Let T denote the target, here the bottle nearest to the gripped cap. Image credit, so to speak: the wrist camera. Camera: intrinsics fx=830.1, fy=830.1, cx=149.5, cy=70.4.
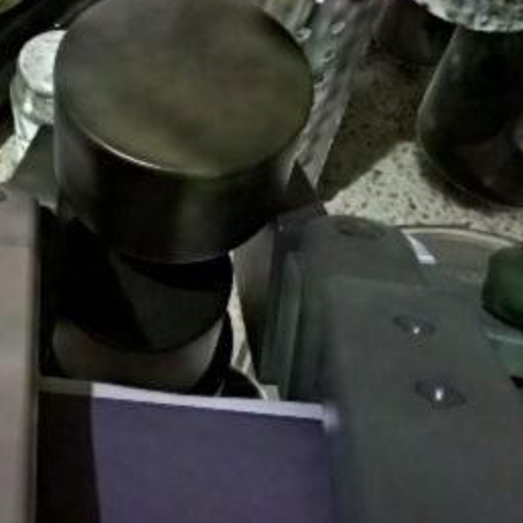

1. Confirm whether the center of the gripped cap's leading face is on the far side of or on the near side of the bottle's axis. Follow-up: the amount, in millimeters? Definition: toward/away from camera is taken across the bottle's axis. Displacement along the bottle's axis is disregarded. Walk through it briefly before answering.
Leading end at (169,166), bottle at (143,264)
Gap along the axis ≈ 11.1 mm
Pushed straight on, it lands at (161,215)
Its miss has a component of 51.8 px to the far side
Scale that way ≈ 6.18 px/mm
Offset = 51.8 / 6.18 = 8.4 mm
Final answer: far side, 8.4 mm
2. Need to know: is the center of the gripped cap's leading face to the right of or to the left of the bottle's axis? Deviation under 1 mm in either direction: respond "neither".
right
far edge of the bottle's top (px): (154,190)
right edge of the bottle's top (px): (234,279)
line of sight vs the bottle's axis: 32°
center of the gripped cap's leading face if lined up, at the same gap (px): (149,217)
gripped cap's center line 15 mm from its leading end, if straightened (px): (181,88)
